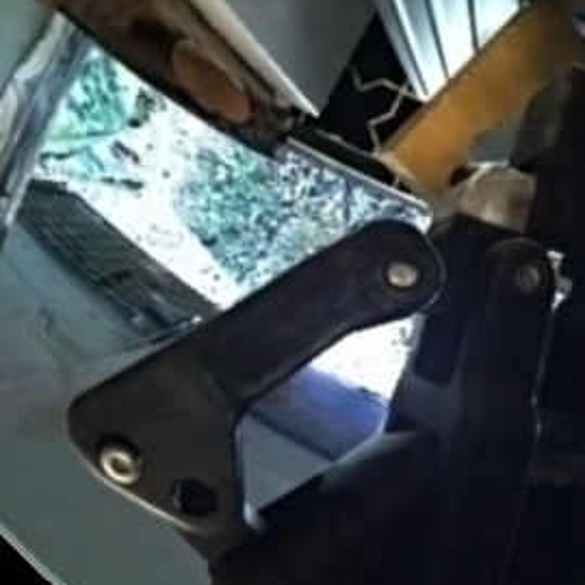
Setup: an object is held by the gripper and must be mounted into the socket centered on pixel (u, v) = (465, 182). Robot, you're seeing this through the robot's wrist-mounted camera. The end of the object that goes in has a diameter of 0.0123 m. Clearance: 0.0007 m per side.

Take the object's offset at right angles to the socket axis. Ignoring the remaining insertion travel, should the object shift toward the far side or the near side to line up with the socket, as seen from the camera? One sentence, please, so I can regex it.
It should shift toward the far side.

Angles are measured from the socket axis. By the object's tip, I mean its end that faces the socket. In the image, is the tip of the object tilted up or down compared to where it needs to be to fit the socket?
down

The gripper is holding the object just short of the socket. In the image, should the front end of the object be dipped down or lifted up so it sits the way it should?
up

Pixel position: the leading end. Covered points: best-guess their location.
(476, 152)

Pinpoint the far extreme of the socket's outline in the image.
(482, 181)

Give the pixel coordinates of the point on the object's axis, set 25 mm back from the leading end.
(505, 144)

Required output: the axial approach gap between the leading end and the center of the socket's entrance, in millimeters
33 mm

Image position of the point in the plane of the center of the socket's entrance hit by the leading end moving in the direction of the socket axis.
(444, 155)
